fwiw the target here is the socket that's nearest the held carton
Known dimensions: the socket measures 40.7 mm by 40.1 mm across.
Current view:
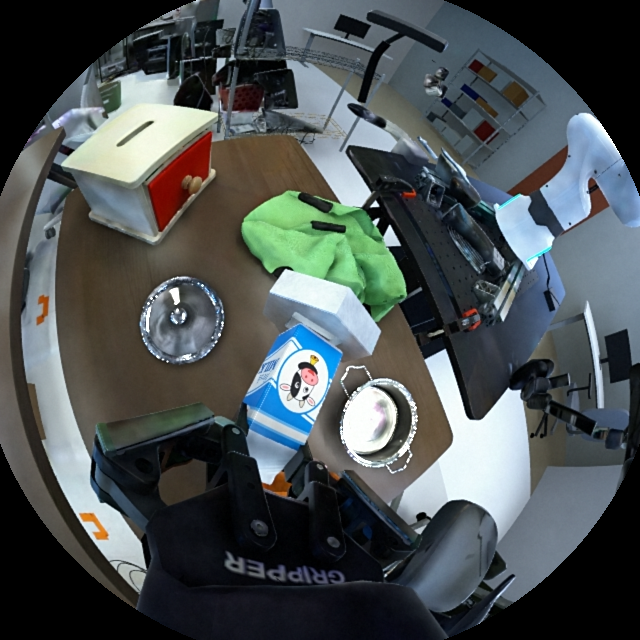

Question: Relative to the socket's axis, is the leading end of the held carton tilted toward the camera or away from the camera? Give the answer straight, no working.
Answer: Away

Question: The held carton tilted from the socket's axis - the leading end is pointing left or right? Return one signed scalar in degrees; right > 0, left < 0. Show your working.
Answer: Leading end at [310, 342]
50 mm back along its center line: [281, 402]
If it were straight, that would be at [277, 401]
The difference has a component of 2.9 px right
At about 1.46 px/mm, that's 2.9 / 1.46 = 2.0 mm
Its rear end leans asin(2.0 / 50) = 2° that way, so its leading end points left
Answer: -2

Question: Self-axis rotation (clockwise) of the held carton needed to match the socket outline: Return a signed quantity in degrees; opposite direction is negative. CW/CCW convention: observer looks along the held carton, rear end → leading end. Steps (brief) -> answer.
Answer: Across its leading end, its midline runs from [289, 327] to [329, 355]
Matched to the socket, that would run from [287, 329] to [331, 354]
So it's rolled about 11° clockwise
Answer: -11

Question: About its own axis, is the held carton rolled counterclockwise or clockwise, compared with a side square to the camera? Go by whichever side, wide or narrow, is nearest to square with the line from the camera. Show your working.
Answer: Across its leading end, its midline runs from [289, 327] to [329, 355]
Square to the camera, that would run from [287, 331] to [333, 353]
So it's rolled about 21° clockwise
Answer: Clockwise

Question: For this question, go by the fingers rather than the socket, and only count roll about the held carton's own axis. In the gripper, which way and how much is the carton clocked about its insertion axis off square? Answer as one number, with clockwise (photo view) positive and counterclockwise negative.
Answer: 7°

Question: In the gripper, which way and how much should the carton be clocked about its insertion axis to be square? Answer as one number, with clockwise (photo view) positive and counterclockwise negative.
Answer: -7°
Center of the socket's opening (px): [311, 333]
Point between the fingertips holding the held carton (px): [267, 427]
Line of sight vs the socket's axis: 70 degrees
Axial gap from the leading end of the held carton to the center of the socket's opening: 7.4 mm
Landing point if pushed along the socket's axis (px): [314, 334]
